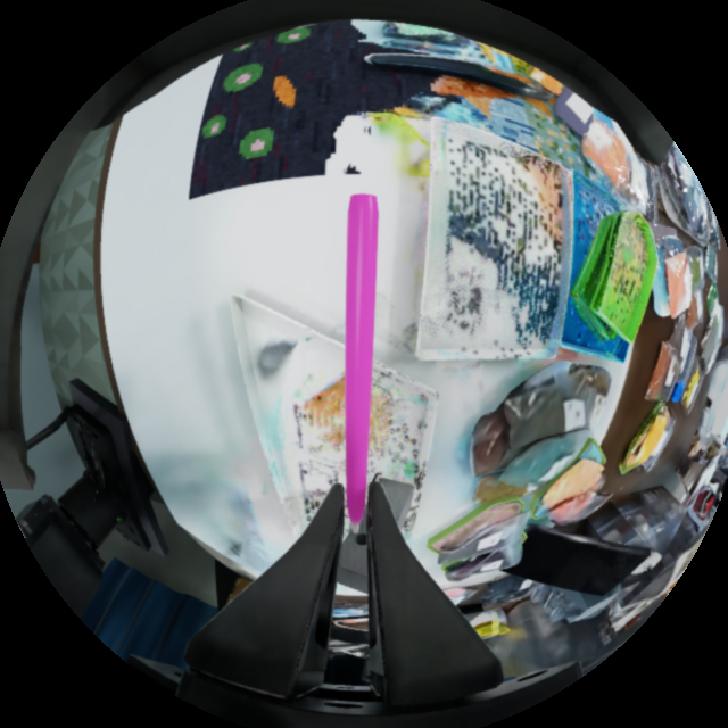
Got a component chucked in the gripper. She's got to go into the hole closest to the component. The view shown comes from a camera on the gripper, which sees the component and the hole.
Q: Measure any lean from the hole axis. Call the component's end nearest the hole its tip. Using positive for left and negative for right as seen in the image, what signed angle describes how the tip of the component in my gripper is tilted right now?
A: 2.6°
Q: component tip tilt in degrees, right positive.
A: -2.6
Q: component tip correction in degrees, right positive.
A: 2.6
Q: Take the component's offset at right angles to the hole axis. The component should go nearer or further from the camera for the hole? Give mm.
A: Further, 1.8 mm.
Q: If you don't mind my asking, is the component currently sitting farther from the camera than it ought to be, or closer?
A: closer
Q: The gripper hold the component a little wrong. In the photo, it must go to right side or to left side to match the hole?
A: Right side
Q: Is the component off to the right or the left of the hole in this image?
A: The left
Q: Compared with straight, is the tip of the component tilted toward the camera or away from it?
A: The tip is tilted 6.4° away from the camera.
